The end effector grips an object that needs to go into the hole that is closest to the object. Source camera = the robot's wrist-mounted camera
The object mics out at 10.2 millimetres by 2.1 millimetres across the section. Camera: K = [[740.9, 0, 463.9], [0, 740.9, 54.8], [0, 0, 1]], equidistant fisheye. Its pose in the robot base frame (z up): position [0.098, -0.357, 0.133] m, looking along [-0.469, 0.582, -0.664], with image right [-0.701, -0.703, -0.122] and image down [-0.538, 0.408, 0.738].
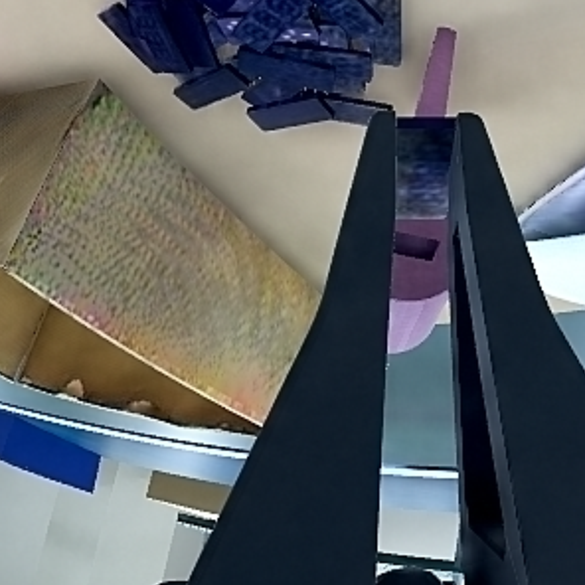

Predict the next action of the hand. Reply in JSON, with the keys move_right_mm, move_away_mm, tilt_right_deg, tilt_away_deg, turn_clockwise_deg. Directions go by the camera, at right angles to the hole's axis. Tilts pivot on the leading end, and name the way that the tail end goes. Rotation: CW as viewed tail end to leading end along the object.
{"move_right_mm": 0.1, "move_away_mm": 4.7, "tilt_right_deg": 6, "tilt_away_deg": 1, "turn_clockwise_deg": 12}
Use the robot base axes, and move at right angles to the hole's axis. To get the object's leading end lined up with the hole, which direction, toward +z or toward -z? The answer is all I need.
-z
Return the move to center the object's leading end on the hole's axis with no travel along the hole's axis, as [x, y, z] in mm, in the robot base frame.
[-0.6, -0.4, -4.7]
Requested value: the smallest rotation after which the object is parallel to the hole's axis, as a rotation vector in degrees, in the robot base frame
[0, 0, -6]
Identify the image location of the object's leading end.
(417, 214)
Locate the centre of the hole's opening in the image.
(407, 245)
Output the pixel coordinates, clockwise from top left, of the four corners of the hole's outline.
(378, 227), (440, 240), (437, 262), (373, 248)
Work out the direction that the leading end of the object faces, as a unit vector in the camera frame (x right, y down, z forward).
[-0.10, 0.65, 0.75]
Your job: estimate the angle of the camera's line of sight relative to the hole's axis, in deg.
26.6
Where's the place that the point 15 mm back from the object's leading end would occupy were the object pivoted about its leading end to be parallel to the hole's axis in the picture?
(431, 170)
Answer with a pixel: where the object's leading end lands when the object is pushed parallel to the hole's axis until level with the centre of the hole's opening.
(400, 264)
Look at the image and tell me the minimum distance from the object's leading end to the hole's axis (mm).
4.8
